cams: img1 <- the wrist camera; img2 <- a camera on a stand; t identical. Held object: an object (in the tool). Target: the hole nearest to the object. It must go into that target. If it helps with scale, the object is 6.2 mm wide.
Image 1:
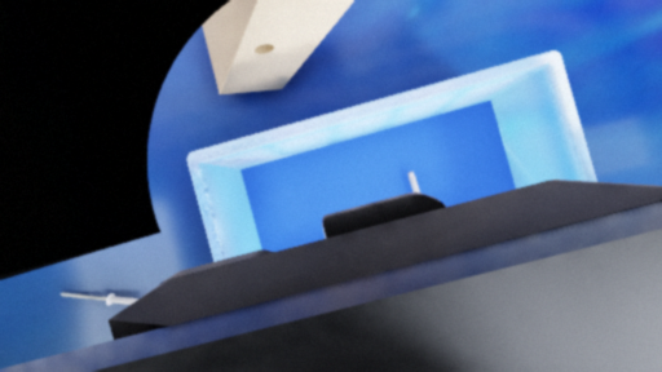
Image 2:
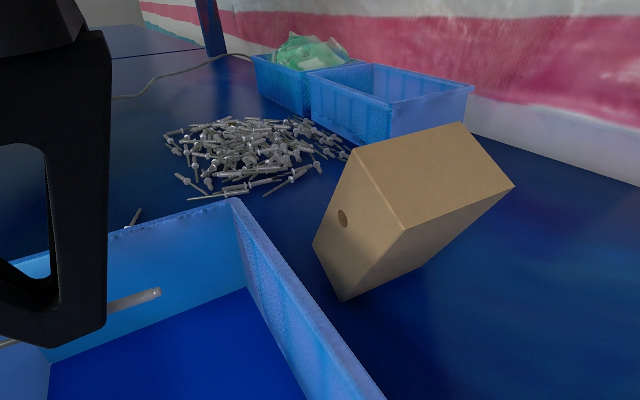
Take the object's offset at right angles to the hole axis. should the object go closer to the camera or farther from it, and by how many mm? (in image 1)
farther from the camera, 3 mm
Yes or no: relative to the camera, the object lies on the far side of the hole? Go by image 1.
No
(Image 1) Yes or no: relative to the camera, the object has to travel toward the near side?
No
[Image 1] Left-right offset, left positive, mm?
-6 mm
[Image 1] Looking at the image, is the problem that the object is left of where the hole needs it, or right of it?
It's right of it.
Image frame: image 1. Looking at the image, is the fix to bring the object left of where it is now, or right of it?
The fix is to bring it left.
